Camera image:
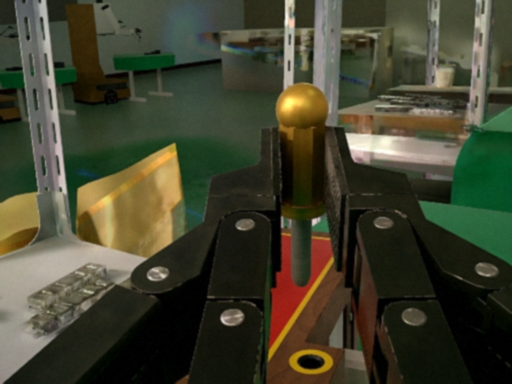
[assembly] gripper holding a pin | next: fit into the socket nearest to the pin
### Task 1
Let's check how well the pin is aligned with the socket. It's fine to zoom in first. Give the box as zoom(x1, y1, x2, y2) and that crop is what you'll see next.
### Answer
zoom(200, 174, 410, 384)
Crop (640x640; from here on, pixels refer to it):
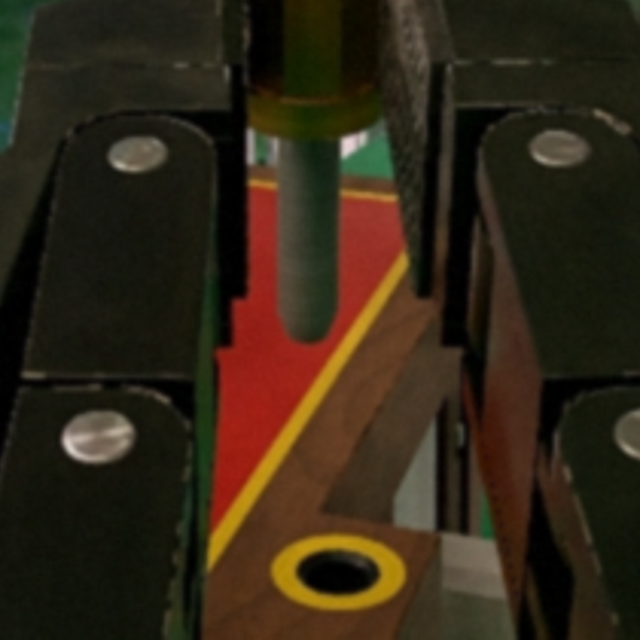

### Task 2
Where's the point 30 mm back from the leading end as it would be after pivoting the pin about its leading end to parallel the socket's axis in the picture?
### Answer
(302, 40)

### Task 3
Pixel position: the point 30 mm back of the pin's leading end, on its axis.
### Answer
(309, 50)

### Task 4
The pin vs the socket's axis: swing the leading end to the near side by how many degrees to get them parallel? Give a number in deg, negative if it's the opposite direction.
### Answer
5.2

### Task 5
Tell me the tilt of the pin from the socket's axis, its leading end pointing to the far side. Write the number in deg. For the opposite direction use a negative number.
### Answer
5.2

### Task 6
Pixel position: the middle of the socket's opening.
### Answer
(338, 571)

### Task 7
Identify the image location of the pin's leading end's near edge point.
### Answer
(307, 348)

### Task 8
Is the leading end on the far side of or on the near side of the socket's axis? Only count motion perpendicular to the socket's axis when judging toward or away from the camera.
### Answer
far side

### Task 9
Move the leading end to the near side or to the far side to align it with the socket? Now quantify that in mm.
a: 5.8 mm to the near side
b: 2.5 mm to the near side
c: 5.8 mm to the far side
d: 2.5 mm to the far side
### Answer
a

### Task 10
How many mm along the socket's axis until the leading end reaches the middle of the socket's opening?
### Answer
22.6 mm

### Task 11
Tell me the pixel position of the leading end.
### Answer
(307, 335)

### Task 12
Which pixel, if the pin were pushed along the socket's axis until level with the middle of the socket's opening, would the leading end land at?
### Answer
(310, 538)

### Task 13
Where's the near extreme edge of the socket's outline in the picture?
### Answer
(338, 592)

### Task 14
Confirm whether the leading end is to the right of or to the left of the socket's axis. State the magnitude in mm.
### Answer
left, 2.7 mm

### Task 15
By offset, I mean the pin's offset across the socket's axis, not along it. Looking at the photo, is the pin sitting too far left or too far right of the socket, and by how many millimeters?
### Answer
Too far left, 2.7 mm

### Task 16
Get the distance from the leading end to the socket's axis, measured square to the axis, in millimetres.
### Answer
6.4 mm
